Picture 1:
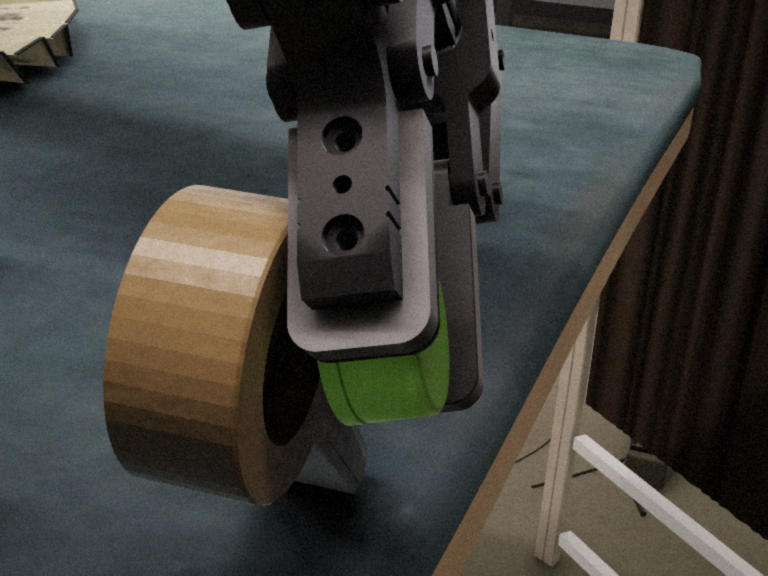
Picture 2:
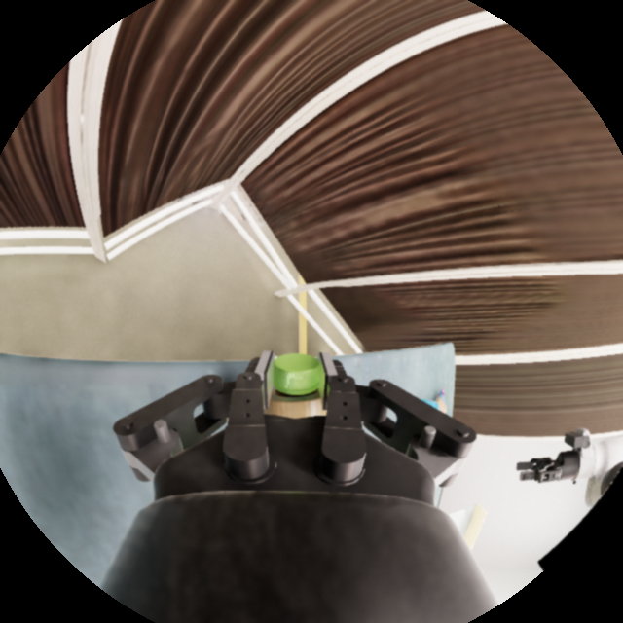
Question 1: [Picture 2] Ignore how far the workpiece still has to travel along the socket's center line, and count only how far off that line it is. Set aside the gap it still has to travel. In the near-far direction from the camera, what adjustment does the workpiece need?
Move it farther from the camera.

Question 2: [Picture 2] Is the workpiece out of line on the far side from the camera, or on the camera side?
On the camera side, 4.7 mm.

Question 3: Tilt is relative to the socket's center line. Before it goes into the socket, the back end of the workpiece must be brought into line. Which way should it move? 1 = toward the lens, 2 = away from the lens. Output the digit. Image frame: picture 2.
2

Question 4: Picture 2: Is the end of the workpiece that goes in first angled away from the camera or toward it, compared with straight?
away

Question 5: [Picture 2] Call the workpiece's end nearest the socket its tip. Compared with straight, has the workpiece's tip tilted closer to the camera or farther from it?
Farther from the camera.

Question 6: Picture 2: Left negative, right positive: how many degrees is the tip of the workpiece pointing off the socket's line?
-4.3°
